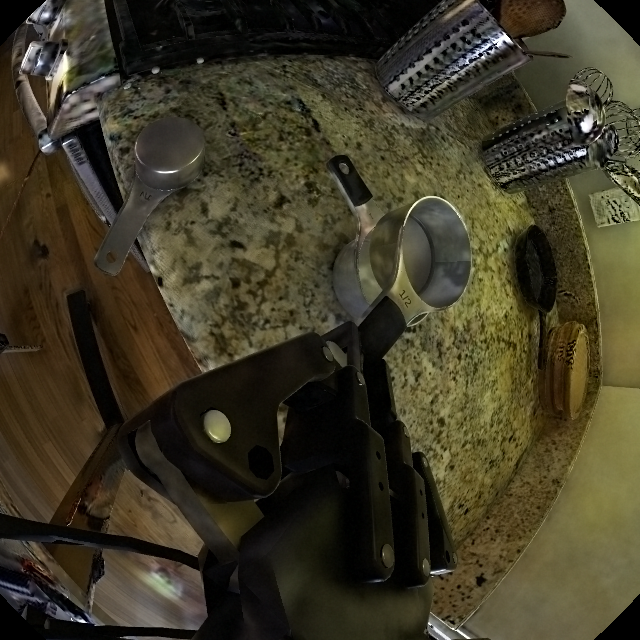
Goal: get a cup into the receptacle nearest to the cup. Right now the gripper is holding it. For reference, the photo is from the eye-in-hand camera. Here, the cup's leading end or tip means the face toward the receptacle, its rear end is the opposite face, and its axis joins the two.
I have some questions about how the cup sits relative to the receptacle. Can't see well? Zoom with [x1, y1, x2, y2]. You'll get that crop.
[280, 130, 490, 340]
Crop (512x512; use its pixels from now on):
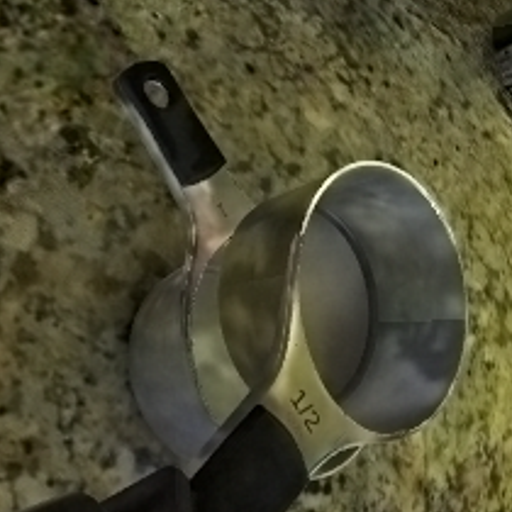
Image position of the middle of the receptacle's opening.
[298, 347]
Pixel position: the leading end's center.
[301, 306]
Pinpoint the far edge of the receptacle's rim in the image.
[377, 325]
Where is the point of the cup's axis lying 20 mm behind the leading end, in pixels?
[352, 302]
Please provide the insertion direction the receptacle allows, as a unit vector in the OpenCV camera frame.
[-0.44, 0.02, 0.90]
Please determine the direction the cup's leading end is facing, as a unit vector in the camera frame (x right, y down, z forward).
[-0.47, -0.11, 0.88]
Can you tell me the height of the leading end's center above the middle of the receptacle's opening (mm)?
21
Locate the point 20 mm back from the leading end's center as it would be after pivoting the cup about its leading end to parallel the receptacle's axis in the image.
[350, 291]
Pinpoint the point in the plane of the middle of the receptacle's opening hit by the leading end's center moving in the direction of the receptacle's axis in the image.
[256, 319]
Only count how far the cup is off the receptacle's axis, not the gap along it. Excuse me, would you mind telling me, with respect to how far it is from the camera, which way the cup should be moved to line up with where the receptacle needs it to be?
Farther from the camera
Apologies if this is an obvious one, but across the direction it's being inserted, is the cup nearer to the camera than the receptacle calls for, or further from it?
nearer
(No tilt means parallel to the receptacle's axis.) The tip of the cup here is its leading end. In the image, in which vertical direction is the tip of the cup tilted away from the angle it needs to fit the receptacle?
Up
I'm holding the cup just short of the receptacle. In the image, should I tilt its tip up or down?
Down
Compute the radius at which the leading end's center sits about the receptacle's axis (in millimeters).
19
